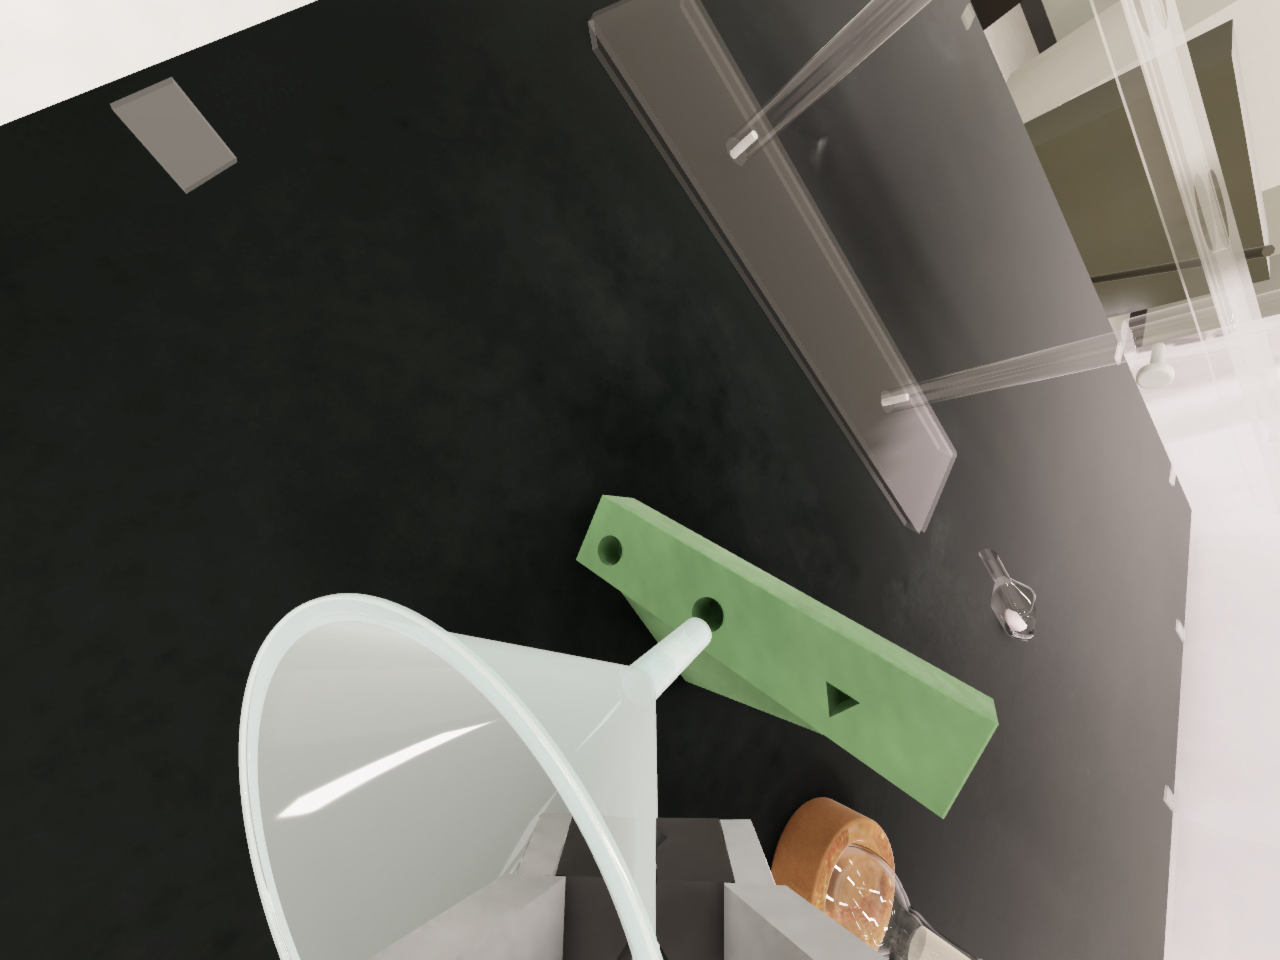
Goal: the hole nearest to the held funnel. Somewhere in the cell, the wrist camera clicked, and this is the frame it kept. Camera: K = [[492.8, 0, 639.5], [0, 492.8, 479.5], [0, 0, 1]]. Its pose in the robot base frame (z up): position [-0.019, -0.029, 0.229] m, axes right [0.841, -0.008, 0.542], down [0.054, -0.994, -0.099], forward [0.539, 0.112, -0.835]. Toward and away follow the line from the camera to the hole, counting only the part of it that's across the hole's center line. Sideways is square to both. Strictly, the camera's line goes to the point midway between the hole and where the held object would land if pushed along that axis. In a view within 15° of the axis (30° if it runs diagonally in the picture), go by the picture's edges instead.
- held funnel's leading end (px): (697, 632)
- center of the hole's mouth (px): (707, 614)
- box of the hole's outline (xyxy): [691, 597, 723, 632]
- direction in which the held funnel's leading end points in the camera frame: [0.50, -0.09, 0.86]
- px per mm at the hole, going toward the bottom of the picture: 2.9
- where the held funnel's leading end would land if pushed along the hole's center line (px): (714, 625)
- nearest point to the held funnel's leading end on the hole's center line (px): (689, 620)

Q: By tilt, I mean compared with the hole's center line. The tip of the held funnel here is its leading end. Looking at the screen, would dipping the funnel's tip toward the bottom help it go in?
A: Yes

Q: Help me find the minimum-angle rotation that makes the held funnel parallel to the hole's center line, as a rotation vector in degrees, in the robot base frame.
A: [-4, -2, -10]

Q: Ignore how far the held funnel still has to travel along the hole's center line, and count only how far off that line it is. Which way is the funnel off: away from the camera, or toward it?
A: toward

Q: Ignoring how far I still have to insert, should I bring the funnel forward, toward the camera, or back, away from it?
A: I should bring it back.

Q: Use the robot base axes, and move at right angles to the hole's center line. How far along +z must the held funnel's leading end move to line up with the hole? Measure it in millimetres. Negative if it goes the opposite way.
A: -2.5

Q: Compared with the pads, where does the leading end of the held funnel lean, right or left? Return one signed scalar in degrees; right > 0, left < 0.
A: +28

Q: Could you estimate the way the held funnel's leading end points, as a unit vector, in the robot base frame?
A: [0.88, 0.19, -0.44]
